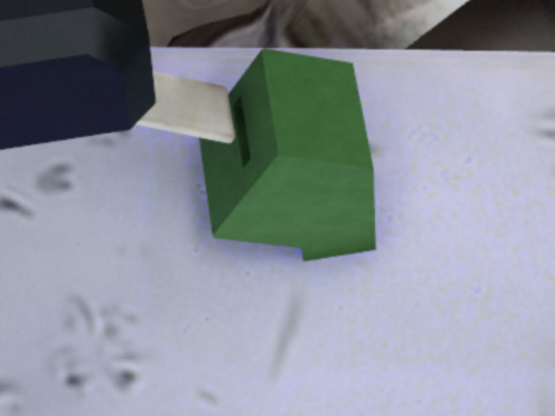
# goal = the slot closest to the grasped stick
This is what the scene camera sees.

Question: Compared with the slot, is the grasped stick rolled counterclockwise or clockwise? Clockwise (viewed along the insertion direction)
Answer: Counterclockwise
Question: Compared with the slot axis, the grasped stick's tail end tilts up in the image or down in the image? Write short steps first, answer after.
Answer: Leading end at (229, 115)
20 mm back along its center line: (160, 100)
If it were straight, that would be at (159, 104)
The difference has a component of 4.2 px up in the image
At about 3.92 px/mm, that's 4.2 / 3.92 = 1.1 mm
Its tail end leans asin(1.1 / 20) = 3° that way, so its leading end points down in the image
Answer: Up
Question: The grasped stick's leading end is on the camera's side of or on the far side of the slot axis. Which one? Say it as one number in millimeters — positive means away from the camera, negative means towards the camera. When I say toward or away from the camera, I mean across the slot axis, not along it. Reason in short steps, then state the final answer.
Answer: Leading end at (229, 115), slot at (241, 131)
Gap along the axis ≈ 5.7 mm
Pushed straight in, it lands at (249, 118)
Its miss has a component of 5.7 px towards the camera
Scale that way ≈ 1.59 px/mm
Offset = 5.7 / 1.59 = 3.6 mm
Answer: -3.6
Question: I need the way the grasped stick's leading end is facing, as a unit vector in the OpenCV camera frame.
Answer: [0.89, 0.18, 0.42]
